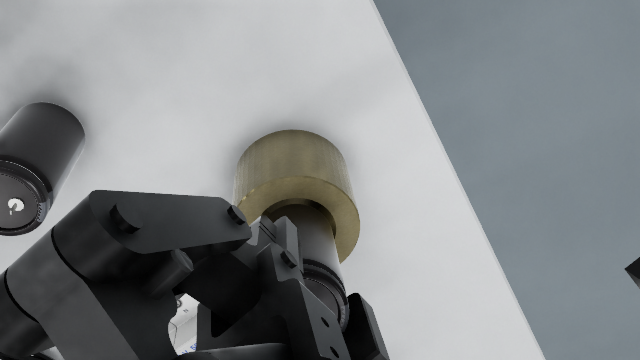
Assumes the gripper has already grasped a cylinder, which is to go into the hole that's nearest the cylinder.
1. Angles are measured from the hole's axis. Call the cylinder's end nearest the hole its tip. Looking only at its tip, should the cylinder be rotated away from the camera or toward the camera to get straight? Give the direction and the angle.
Toward the camera, 16°
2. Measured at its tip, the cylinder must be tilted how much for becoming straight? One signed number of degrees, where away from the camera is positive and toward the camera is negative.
-16°
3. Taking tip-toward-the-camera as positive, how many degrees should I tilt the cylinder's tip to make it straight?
16 degrees
